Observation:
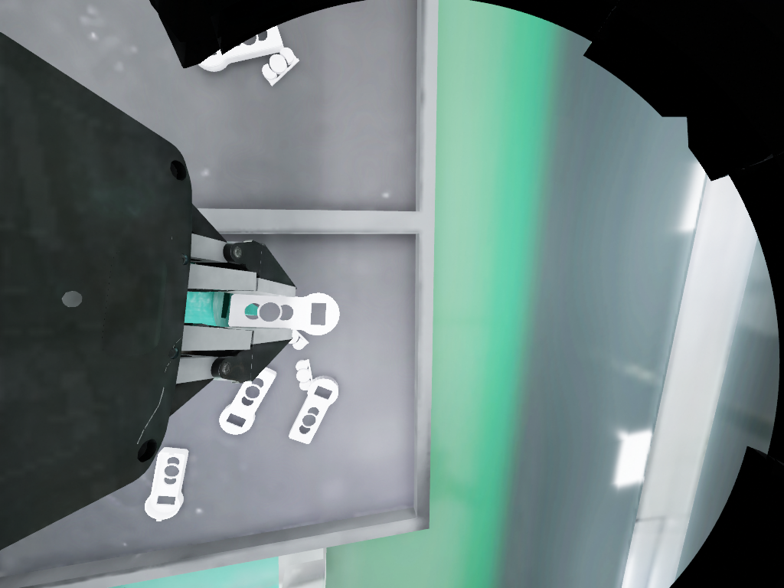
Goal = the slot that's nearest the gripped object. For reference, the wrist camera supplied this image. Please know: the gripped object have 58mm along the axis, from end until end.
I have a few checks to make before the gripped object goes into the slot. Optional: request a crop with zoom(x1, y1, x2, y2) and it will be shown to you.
zoom(170, 190, 370, 390)
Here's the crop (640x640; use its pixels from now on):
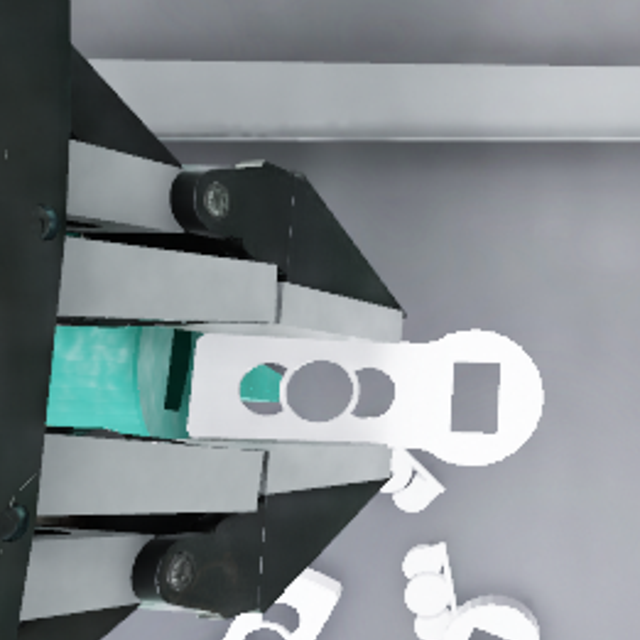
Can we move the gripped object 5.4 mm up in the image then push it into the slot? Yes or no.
No. Tilt the gripped object's rear end 6° closer to the camera, pivoting on its leading end. Then make that move, and push it straight in.
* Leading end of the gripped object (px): x=197, y=387
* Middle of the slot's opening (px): x=180, y=355
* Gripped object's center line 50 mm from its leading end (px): x=497, y=399
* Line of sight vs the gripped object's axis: 77°
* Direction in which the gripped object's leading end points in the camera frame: [-0.96, -0.06, -0.26]
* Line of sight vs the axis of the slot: 70°
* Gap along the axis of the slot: 3.2 mm
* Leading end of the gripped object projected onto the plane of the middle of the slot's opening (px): x=177, y=386
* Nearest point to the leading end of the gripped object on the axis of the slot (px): x=200, y=356
